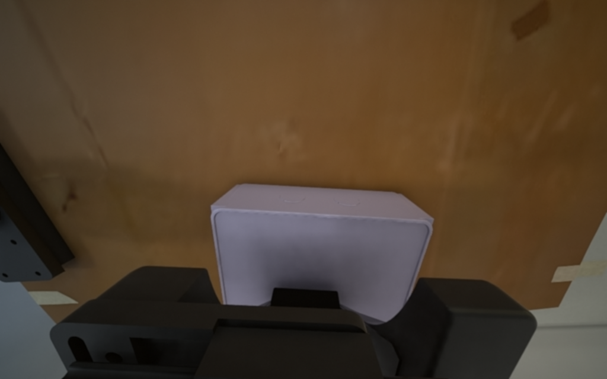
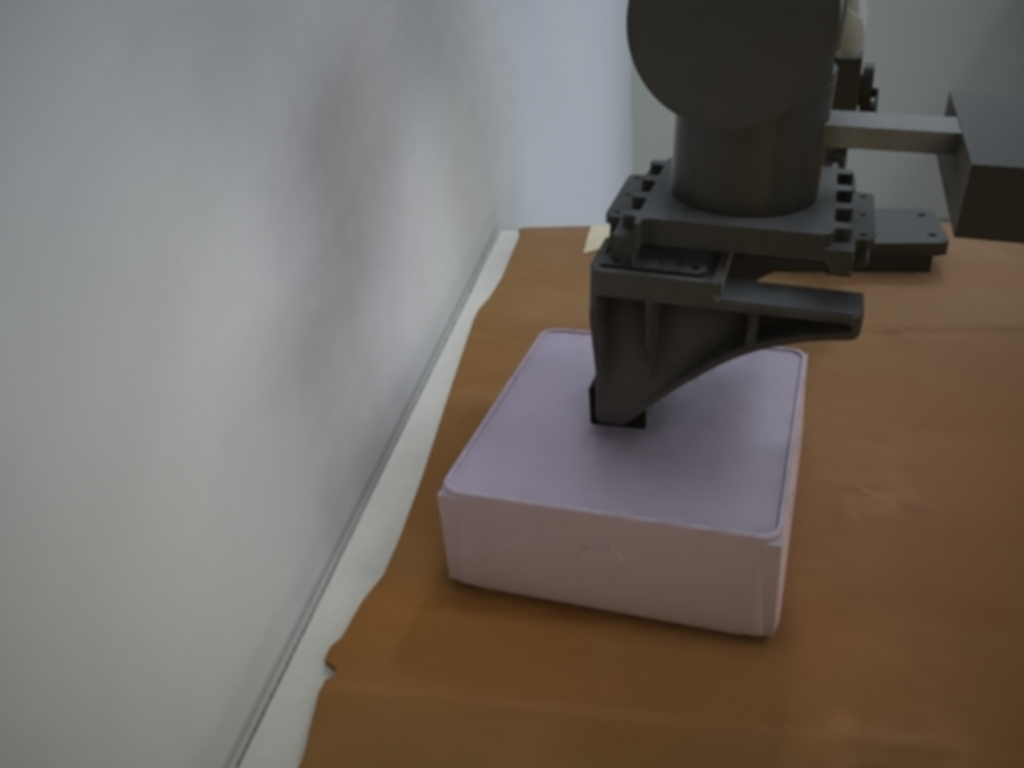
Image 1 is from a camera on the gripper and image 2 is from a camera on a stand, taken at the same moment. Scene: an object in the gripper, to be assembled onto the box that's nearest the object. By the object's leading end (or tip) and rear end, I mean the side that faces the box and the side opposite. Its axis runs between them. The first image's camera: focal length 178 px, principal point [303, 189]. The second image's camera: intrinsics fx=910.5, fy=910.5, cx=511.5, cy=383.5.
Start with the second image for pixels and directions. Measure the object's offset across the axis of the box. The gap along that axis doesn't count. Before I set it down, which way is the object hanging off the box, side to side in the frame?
Left
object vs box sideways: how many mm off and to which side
4.7 mm, left
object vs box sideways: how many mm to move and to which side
4.7 mm, right
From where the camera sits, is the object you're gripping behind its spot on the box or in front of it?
Behind
